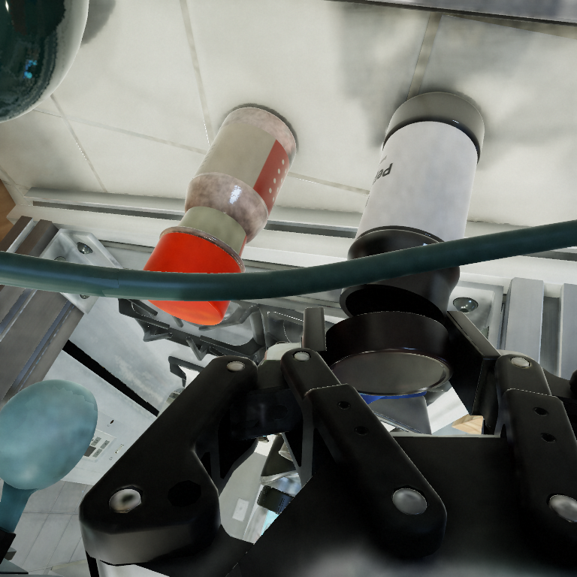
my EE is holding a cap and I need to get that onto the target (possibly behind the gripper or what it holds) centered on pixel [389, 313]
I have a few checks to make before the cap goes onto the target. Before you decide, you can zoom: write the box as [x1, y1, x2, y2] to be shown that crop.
[270, 260, 450, 440]
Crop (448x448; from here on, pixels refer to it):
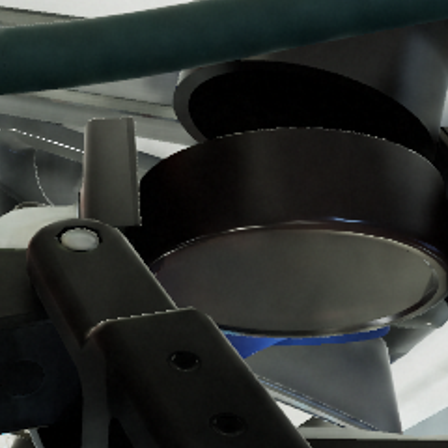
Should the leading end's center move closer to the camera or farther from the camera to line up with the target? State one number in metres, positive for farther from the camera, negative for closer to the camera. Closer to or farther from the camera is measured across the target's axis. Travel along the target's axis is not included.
+0.0004
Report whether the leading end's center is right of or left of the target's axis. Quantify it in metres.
right, 0.0004 m
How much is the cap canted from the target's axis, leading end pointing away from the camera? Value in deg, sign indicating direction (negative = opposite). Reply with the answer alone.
+3
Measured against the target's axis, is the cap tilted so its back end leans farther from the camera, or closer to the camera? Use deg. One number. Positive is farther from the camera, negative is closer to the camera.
-3
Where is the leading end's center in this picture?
(285, 200)
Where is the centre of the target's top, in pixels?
(298, 133)
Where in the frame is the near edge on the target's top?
(314, 67)
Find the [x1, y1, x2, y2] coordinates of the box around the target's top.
[172, 61, 435, 193]
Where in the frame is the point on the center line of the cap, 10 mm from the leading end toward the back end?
(289, 263)
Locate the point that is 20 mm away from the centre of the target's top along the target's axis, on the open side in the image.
(270, 251)
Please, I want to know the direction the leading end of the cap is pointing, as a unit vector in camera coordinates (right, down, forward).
[0.06, -0.85, 0.53]
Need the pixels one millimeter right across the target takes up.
6.7
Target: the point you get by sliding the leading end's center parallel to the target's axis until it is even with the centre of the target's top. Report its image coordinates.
(301, 132)
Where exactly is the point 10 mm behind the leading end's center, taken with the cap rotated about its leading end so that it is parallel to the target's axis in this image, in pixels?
(270, 261)
